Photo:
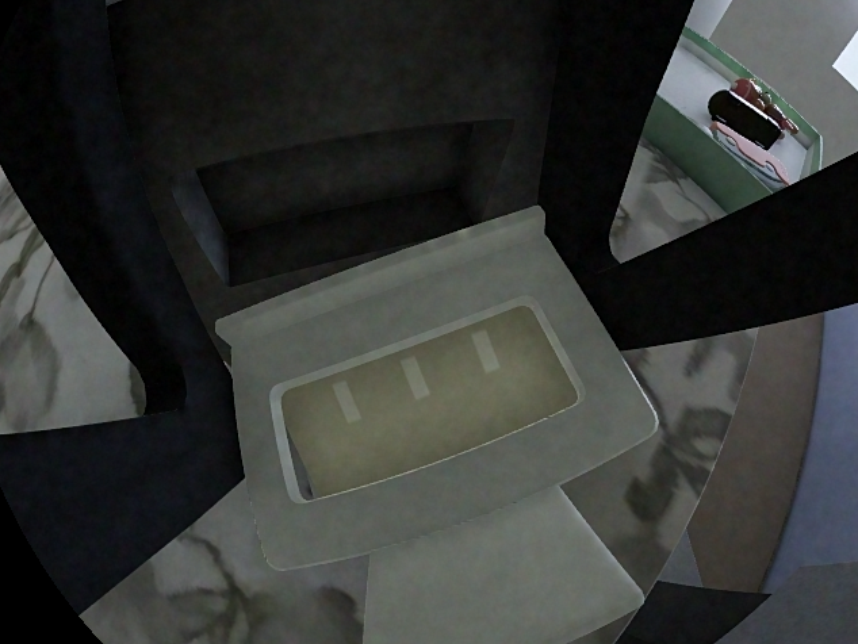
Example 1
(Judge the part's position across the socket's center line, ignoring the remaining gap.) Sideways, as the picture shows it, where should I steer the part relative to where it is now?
Further left
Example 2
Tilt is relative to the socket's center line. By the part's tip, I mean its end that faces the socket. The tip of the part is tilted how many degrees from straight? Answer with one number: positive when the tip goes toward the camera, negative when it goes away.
-8°
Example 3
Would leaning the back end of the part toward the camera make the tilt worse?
Yes
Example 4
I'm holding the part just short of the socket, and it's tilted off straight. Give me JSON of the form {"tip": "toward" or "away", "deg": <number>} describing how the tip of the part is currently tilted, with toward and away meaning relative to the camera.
{"tip": "away", "deg": 8}
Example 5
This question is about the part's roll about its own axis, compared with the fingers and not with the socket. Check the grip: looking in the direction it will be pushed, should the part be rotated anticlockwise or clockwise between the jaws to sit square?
It should be rotated clockwise between the jaws.
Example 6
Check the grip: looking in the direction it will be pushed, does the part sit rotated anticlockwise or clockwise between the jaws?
It sits rotated anticlockwise between the jaws.
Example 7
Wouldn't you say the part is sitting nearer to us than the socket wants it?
No
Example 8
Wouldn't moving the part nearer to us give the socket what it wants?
Yes
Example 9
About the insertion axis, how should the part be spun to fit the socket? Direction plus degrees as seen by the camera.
CW 14°
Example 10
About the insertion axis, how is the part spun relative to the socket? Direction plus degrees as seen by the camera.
CCW 14°
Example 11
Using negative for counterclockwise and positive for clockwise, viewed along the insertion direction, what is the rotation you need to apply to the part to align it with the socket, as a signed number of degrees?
+14°
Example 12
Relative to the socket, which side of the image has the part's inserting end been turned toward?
Right
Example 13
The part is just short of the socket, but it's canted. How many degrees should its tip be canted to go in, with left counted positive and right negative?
+2°
